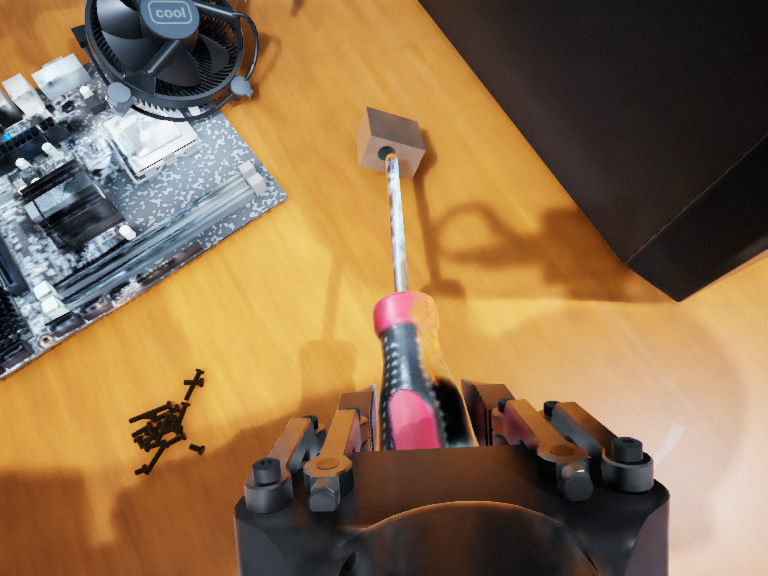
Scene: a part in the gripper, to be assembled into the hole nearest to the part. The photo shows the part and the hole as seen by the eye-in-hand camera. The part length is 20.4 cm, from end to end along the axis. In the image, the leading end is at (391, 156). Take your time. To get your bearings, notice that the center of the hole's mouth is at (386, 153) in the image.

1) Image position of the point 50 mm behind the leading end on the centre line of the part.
(401, 228)
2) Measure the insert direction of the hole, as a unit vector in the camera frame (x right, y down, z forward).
[-0.10, -0.71, 0.69]
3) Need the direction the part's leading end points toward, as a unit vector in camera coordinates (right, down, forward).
[-0.10, -0.85, 0.52]
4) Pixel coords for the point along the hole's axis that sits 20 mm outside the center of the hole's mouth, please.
(390, 172)
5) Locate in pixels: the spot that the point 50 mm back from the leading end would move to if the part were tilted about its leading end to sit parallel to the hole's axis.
(402, 212)
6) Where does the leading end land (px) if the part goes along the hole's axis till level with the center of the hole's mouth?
(387, 138)
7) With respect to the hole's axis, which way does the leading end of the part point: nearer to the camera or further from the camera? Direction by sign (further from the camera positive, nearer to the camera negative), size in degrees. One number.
-13
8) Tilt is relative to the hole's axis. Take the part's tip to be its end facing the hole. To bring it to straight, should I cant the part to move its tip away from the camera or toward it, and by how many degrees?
Tip away from the camera, 13°
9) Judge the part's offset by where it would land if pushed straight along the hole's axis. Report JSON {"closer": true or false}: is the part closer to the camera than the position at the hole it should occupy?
{"closer": true}
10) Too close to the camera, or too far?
Too close.
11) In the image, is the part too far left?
No
